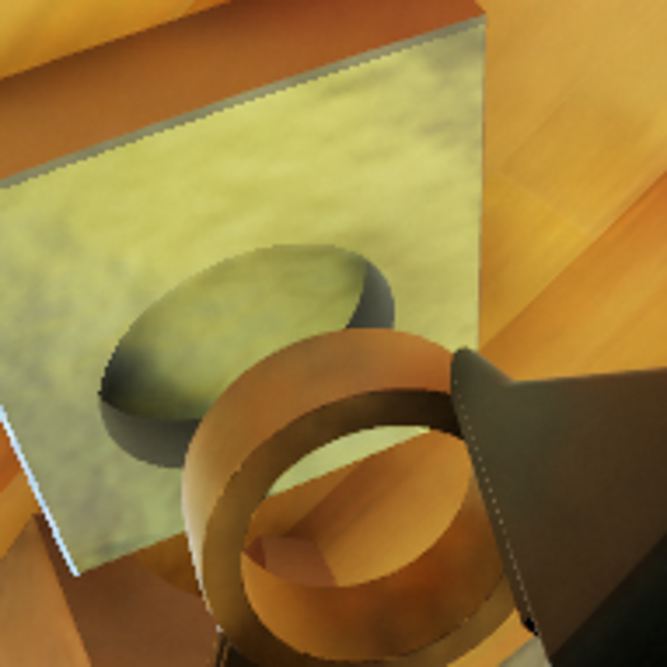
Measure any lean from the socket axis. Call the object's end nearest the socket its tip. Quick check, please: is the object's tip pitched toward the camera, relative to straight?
No
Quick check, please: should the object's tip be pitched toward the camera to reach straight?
Yes
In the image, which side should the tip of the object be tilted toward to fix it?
Left
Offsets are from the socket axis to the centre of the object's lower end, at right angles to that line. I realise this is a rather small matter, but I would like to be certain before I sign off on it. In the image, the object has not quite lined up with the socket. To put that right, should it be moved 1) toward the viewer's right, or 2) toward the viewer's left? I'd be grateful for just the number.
2
